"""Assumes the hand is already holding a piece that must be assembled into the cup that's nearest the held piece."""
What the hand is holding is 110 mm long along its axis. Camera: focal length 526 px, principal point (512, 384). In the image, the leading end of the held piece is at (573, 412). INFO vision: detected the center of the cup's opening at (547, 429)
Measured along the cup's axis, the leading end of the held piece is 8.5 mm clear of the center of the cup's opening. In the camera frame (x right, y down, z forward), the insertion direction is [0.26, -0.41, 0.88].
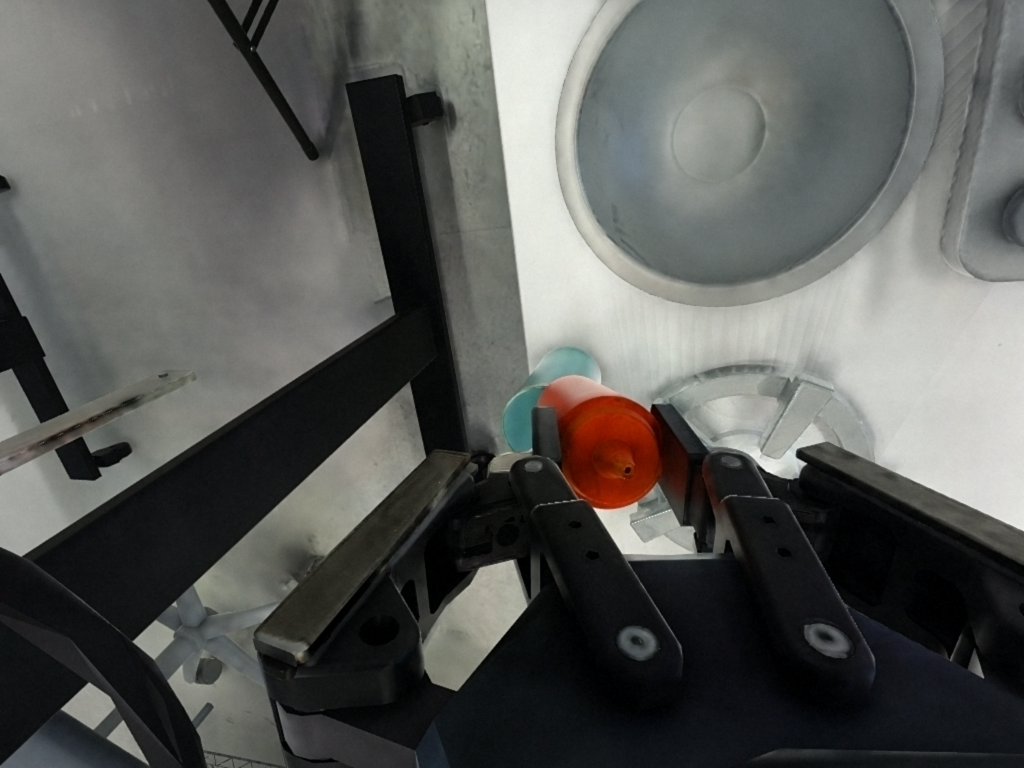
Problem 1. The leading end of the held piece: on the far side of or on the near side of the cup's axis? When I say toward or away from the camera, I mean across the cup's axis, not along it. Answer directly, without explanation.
Near side

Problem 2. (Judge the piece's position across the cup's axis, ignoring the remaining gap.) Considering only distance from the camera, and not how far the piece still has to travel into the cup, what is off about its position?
It is too close to the camera

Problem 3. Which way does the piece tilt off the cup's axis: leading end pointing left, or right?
Left

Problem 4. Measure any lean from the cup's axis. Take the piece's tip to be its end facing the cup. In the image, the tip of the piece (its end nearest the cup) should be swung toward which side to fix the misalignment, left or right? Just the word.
right

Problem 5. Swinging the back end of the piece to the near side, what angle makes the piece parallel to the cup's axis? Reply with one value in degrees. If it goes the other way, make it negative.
-23

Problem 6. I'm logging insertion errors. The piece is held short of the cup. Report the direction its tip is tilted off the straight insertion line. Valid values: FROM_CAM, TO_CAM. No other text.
FROM_CAM
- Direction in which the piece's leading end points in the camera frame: [-0.01, -0.10, 1.00]
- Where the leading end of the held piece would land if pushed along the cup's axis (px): (576, 403)
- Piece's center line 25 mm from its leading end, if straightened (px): (563, 439)
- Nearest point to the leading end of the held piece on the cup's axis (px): (543, 438)
